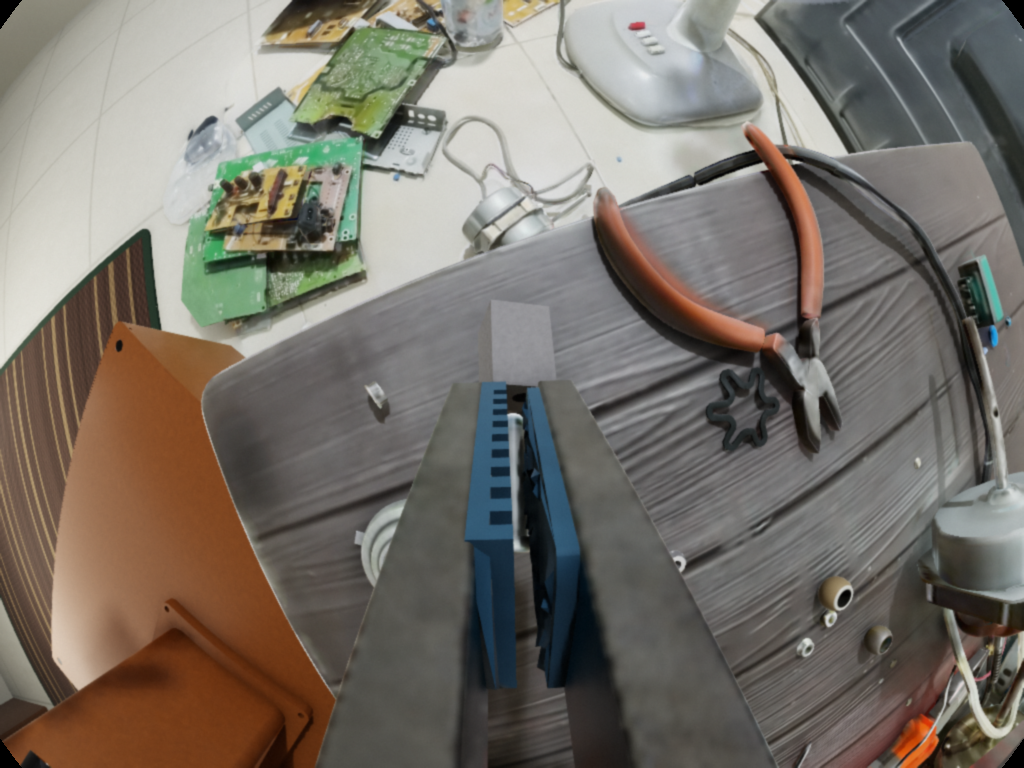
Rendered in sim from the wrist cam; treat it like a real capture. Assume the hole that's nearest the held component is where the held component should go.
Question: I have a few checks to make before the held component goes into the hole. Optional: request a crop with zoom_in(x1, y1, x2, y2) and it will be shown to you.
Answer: zoom_in(390, 320, 660, 590)
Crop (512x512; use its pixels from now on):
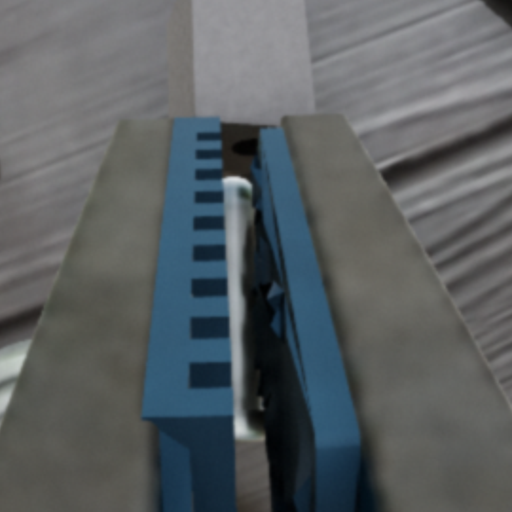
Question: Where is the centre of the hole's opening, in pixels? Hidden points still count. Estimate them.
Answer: [253, 147]
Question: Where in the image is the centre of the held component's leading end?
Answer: [232, 182]
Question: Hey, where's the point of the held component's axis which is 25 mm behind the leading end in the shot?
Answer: [239, 430]
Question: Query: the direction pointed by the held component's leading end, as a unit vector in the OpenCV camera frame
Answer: [-0.03, -0.91, 0.42]
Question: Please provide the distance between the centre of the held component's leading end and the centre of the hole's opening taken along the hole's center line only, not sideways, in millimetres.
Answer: 5.7 mm
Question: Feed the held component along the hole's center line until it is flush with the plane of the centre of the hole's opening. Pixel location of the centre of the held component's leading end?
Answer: [229, 131]
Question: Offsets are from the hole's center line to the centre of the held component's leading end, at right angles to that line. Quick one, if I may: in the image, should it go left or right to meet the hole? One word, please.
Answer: right
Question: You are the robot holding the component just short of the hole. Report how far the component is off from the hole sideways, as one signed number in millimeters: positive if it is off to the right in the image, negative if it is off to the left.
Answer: -2.5 mm
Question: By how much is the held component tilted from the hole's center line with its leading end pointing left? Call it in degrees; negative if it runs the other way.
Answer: -1.0
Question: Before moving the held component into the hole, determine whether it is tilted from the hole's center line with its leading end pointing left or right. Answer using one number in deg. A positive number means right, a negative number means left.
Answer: 1.0
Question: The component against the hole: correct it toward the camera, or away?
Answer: away
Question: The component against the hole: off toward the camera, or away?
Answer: toward the camera
